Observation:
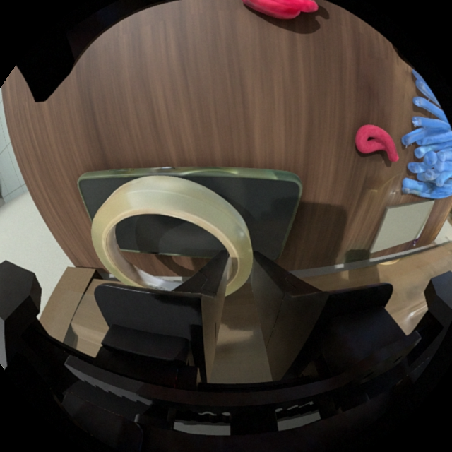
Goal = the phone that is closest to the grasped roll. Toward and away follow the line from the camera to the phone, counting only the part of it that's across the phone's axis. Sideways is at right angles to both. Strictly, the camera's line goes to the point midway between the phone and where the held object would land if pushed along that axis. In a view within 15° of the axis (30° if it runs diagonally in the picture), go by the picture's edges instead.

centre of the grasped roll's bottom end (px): (169, 248)
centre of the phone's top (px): (178, 222)
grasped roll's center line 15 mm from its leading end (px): (164, 266)
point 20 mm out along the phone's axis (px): (171, 241)
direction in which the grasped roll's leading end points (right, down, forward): [0.00, -0.63, 0.78]
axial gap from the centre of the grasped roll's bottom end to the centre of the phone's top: 20.5 mm
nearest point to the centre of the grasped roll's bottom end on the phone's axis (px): (171, 242)
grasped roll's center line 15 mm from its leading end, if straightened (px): (163, 266)
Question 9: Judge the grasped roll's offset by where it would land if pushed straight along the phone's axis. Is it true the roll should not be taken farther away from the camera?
Yes
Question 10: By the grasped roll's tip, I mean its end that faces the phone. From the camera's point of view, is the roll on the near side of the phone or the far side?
The far side.
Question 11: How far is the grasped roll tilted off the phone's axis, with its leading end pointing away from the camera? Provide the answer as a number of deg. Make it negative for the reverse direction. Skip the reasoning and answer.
-1
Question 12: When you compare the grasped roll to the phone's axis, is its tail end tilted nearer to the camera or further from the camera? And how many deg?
further, 1 degree
